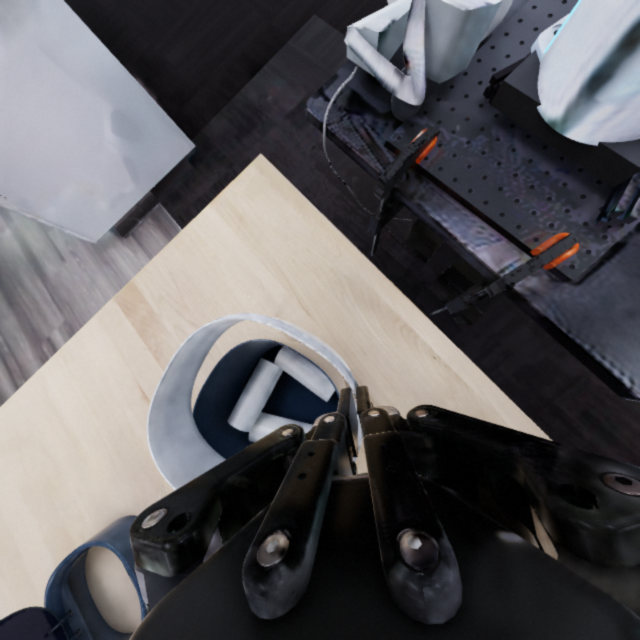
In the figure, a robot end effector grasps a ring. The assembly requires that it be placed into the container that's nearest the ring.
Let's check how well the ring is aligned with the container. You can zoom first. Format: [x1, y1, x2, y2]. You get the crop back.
[90, 190, 470, 570]
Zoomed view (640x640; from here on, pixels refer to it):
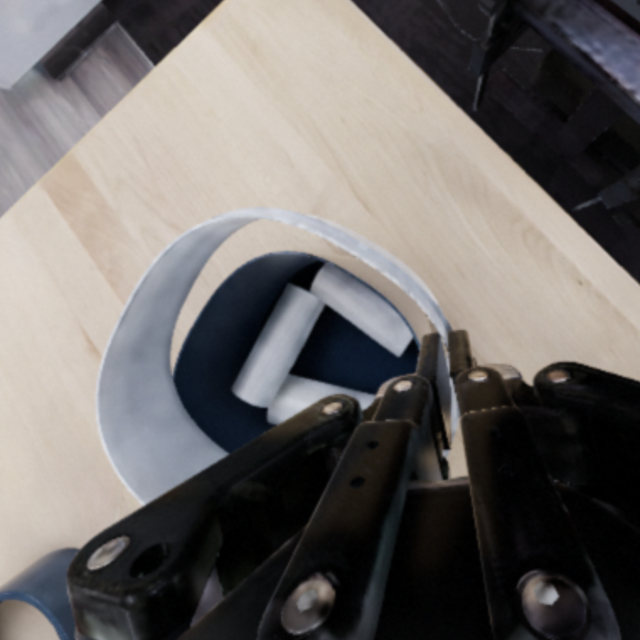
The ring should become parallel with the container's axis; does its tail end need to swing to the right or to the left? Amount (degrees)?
left, 3°
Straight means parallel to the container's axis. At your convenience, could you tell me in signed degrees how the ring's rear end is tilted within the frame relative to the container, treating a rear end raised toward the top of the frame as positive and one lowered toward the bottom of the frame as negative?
-10°
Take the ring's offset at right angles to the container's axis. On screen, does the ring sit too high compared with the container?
Yes
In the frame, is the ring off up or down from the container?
up
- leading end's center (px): (303, 356)
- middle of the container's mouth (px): (293, 385)
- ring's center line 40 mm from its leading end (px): (268, 402)
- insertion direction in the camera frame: [0.16, 0.11, 0.98]
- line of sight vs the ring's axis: 29°
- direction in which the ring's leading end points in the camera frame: [0.11, -0.06, 0.99]
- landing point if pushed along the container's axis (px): (320, 345)
